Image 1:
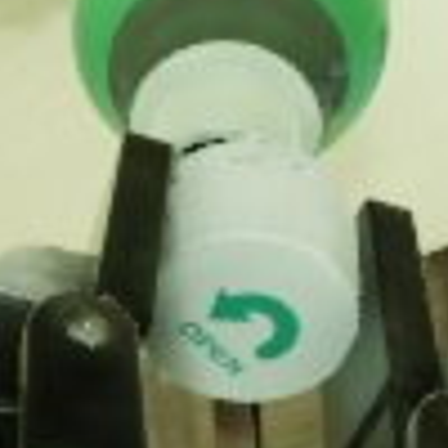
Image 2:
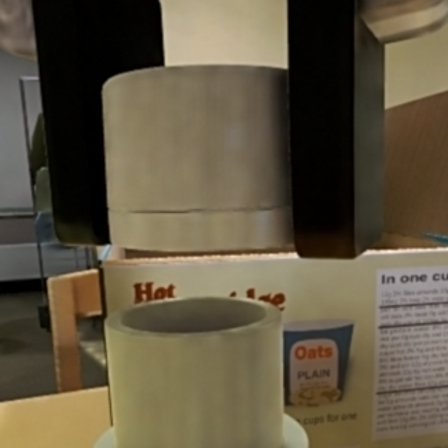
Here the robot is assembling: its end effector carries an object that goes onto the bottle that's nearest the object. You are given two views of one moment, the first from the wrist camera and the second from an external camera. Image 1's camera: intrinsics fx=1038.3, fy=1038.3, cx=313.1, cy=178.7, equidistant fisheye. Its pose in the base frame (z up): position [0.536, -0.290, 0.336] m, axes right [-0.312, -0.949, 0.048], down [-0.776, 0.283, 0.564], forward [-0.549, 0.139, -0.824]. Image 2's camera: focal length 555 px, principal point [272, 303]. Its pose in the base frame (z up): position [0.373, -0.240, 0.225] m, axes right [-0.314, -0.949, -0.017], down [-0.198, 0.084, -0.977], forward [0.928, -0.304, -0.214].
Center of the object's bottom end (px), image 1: [248, 229]
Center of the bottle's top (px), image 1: [222, 198]
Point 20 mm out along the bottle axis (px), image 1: [219, 282]
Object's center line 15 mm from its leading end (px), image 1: [247, 297]
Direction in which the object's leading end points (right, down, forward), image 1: [-0.04, -0.57, 0.82]
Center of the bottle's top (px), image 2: [194, 313]
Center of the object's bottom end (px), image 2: [221, 237]
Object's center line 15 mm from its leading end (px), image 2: [216, 128]
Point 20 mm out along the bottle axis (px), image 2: [187, 170]
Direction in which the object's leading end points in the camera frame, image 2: [0.02, 0.98, 0.22]
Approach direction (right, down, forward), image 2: [0.02, 0.98, 0.21]
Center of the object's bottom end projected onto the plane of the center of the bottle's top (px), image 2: [224, 309]
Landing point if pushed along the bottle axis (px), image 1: [248, 187]

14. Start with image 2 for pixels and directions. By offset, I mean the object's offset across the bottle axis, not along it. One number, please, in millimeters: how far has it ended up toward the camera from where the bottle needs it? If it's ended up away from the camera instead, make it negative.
-1.5 mm

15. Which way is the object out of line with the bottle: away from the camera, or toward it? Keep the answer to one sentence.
It is out of line away from the camera.

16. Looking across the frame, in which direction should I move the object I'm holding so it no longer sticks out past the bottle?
To the left.

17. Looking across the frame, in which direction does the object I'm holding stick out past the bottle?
To the right.
